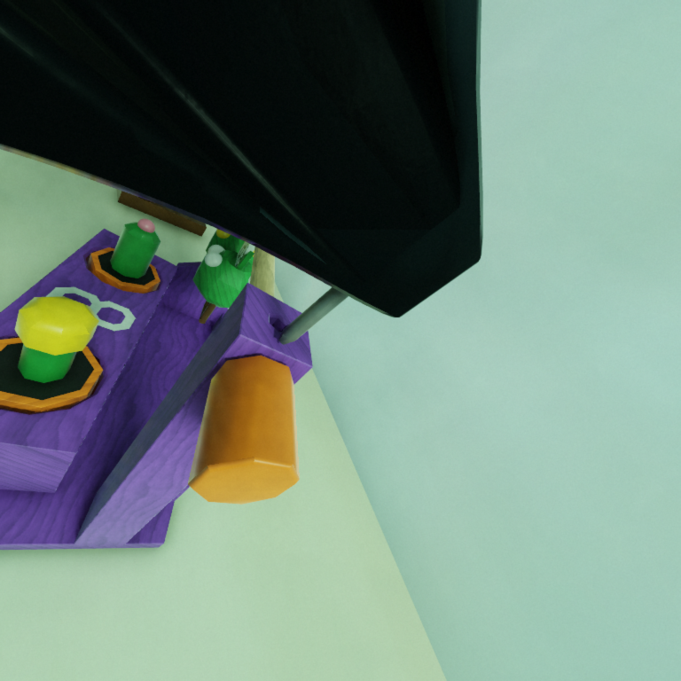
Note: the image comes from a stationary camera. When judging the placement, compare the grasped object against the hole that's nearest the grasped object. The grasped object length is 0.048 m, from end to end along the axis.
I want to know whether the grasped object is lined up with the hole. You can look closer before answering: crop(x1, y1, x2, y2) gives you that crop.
crop(250, 230, 390, 370)
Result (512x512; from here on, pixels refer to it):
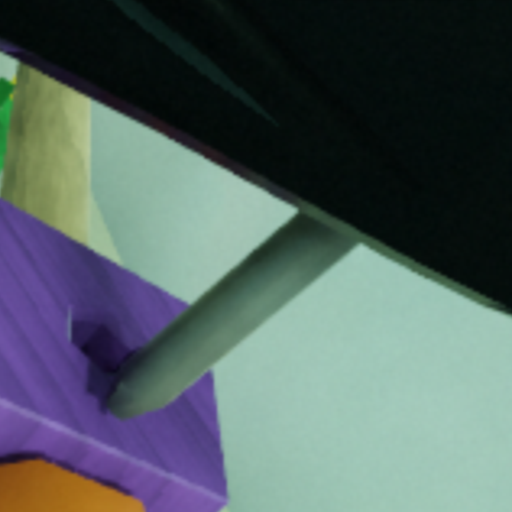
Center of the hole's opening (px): (107, 341)
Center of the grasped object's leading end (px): (114, 409)
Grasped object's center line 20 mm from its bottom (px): (319, 236)
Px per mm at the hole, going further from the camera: 6.6
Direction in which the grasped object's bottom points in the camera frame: [-0.75, 0.57, 0.34]
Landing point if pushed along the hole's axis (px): (109, 415)
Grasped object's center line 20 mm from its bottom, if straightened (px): (291, 216)
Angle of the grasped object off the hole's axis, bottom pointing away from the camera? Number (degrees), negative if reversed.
-4.1
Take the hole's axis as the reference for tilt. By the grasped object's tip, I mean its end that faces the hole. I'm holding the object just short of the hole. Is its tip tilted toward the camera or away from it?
Toward the camera.
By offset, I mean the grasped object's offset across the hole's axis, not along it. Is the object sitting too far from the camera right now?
No
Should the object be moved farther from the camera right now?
Yes
